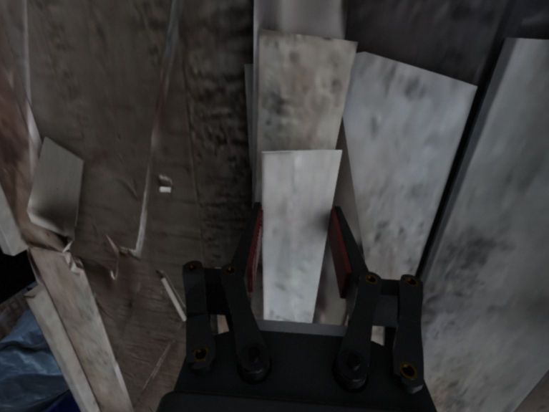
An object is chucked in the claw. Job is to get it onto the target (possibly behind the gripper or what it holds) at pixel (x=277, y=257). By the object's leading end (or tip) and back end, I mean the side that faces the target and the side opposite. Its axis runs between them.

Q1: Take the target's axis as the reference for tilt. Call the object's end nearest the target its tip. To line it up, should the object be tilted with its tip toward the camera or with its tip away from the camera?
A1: Tilt it 2.0° with its tip away from the camera.
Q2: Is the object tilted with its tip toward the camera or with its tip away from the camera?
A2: It's tilted 2.0° with its tip toward the camera.
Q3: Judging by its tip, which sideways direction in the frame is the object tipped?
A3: Left
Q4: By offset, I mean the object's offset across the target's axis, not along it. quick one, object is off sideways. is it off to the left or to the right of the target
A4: to the right
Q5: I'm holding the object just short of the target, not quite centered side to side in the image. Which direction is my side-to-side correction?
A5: Leftward.
